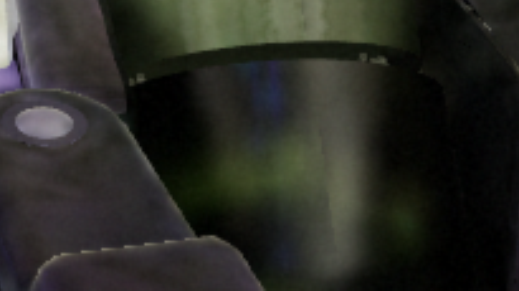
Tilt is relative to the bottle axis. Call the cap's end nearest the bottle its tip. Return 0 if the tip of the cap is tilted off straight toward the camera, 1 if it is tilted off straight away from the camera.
1
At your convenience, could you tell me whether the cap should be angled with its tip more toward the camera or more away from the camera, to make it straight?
Toward
